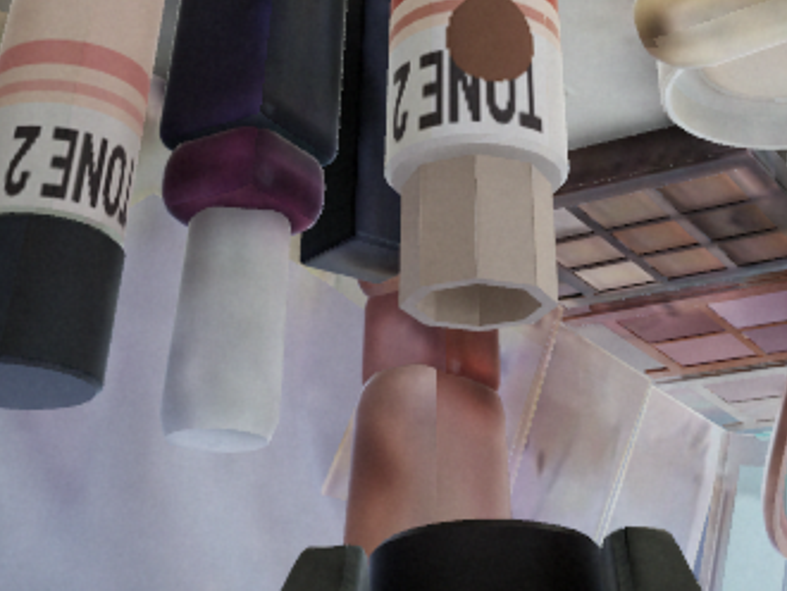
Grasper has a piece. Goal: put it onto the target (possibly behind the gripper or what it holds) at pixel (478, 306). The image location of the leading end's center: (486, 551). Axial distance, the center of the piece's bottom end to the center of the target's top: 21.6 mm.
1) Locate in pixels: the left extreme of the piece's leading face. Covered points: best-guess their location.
(368, 553)
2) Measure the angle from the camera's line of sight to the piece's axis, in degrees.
76°
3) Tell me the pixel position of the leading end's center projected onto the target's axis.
(482, 557)
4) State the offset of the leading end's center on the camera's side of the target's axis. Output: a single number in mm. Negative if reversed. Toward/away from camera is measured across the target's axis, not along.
3
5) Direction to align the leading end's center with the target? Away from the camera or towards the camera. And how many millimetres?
away, 3 mm
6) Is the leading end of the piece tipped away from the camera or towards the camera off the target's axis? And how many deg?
away, 6°
